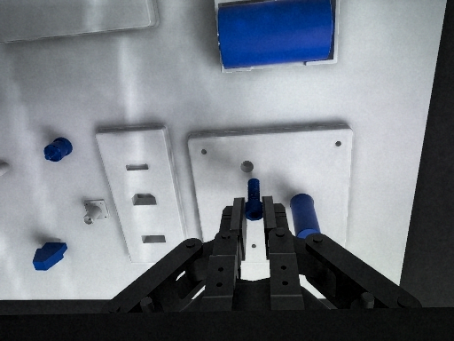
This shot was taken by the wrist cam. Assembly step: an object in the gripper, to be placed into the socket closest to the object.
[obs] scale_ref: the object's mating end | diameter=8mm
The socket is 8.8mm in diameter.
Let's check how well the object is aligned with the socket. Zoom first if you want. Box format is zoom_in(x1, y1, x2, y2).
zoom_in(220, 130, 320, 230)
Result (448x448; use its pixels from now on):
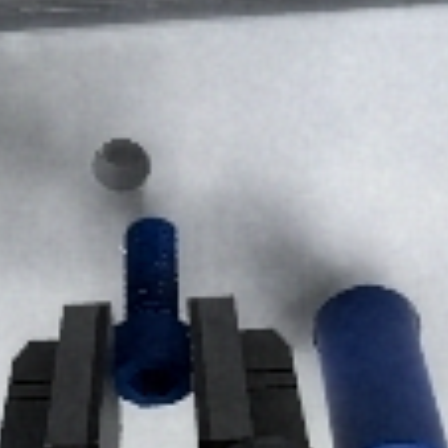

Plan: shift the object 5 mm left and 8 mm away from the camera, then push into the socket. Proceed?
No. That move goes the wrong way. Swing the object's back end 3° left and 21° toward the camera, pivoting on its leading end. Move the object 5 mm left and 8 mm toward the camera. Then guide it straight in.
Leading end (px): [150, 232]
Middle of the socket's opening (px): [120, 166]
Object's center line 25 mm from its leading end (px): [152, 364]
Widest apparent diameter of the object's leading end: 52 px
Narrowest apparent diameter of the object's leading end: 34 px
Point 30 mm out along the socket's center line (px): [113, 259]
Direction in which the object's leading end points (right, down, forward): [0.04, -0.74, 0.67]
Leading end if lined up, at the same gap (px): [119, 182]
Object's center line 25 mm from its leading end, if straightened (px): [147, 316]
